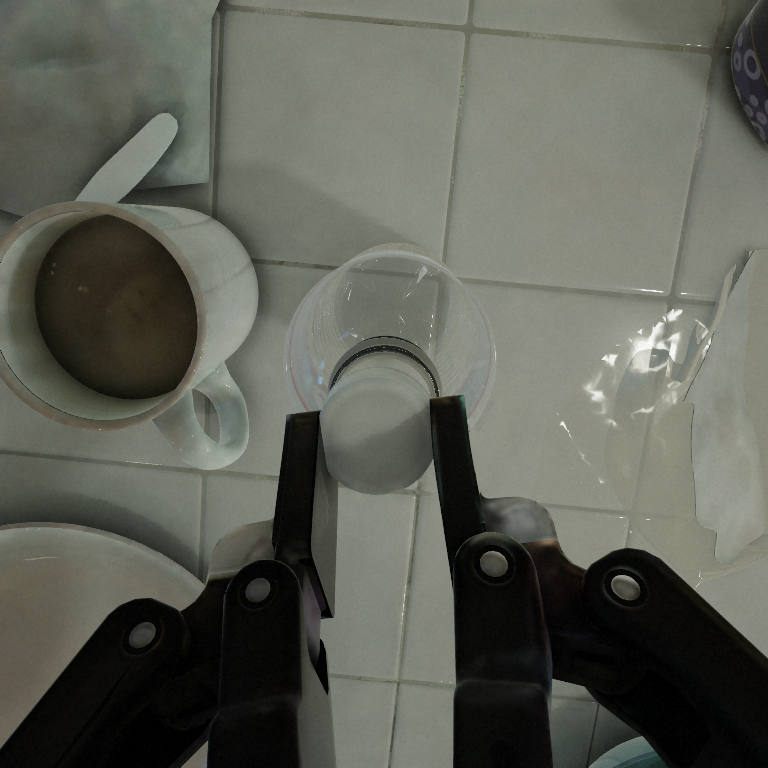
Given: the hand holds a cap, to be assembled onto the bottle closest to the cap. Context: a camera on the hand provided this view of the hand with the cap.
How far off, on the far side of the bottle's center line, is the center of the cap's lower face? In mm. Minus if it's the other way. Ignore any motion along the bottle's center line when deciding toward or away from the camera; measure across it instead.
3
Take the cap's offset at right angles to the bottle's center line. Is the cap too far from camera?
Yes
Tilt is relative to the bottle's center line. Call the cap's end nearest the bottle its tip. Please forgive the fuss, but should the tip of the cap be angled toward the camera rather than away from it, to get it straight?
Yes
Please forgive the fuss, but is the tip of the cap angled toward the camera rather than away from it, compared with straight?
No
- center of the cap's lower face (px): (378, 422)
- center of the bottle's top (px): (383, 405)
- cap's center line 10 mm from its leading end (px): (376, 434)
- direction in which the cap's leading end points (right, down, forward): [0.03, -0.19, 0.98]
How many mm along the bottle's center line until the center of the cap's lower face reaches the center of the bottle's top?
Can't tell exactly when looking along the axis: probably 1 to 18 mm. A side view would help.
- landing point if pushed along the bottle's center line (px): (379, 418)
